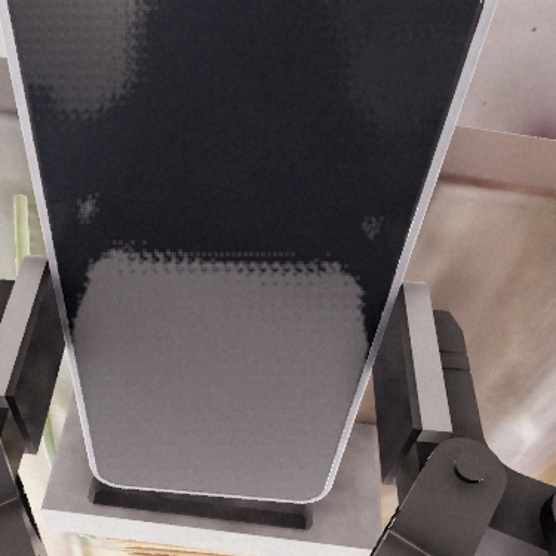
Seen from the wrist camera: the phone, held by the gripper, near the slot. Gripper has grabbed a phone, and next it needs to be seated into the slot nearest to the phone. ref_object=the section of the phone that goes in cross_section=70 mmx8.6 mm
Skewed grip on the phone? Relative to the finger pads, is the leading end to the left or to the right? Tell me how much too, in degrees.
0°
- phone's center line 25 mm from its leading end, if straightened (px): (213, 444)
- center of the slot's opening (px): (200, 501)
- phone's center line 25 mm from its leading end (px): (211, 438)
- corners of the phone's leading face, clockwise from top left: (110, 464), (309, 481), (310, 506), (106, 488)

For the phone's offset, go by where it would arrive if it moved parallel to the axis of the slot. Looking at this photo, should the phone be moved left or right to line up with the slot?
It should be moved left.

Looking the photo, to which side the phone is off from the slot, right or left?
Right

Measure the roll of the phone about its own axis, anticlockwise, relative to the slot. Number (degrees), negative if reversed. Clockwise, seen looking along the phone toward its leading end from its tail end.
1
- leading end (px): (208, 485)

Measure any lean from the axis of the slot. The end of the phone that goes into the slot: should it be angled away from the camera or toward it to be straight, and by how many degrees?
Away from the camera, 5°

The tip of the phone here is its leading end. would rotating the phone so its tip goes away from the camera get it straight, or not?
yes
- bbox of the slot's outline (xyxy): [86, 473, 312, 531]
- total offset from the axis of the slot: 2 mm
